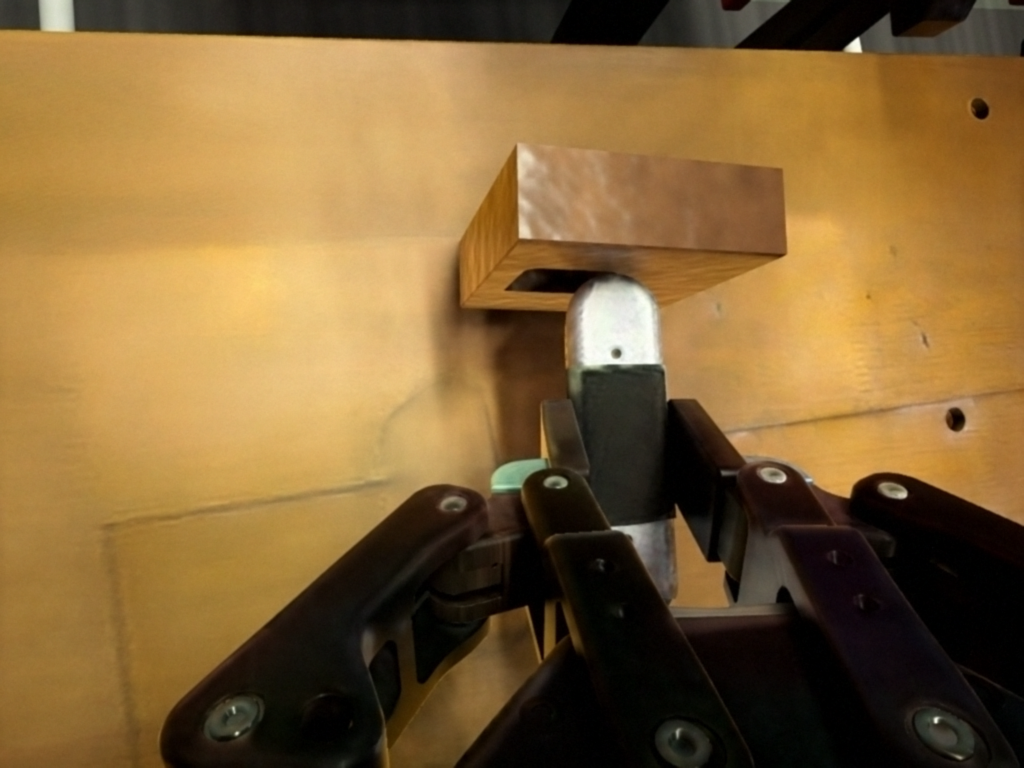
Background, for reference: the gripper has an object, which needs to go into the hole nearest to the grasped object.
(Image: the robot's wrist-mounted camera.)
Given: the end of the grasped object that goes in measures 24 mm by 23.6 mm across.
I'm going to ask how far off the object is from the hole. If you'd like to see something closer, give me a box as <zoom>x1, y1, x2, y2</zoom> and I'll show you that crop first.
<zoom>370, 140, 820, 590</zoom>
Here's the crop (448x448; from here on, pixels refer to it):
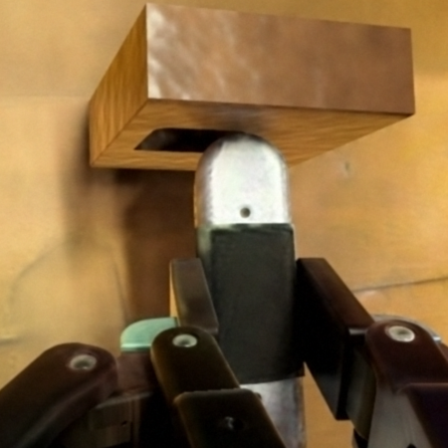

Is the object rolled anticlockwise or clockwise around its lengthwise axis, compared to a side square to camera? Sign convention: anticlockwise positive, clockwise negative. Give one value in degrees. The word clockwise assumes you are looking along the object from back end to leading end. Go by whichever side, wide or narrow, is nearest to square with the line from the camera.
-6

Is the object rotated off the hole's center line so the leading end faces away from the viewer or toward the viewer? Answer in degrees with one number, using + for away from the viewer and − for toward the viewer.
+5

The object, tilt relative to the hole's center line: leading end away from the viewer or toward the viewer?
away

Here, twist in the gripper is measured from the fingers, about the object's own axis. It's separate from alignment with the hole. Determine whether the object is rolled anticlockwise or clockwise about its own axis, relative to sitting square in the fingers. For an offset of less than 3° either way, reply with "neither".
anticlockwise

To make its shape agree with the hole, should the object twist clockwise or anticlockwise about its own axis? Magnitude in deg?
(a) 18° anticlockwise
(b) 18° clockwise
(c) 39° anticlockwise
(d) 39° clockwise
b

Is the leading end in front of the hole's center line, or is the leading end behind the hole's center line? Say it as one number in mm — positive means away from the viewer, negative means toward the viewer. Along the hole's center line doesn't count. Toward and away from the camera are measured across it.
-2.3

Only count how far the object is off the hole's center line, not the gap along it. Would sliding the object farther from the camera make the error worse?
No

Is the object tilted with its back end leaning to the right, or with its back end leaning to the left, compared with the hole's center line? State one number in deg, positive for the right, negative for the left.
+1

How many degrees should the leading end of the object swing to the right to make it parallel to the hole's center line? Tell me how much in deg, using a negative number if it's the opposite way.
+1
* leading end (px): (236, 144)
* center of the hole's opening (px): (188, 141)
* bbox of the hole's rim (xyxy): [132, 126, 251, 153]
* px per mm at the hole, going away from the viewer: 0.9
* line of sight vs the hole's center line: 76°
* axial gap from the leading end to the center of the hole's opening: 2.1 mm
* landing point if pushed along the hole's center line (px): (236, 137)
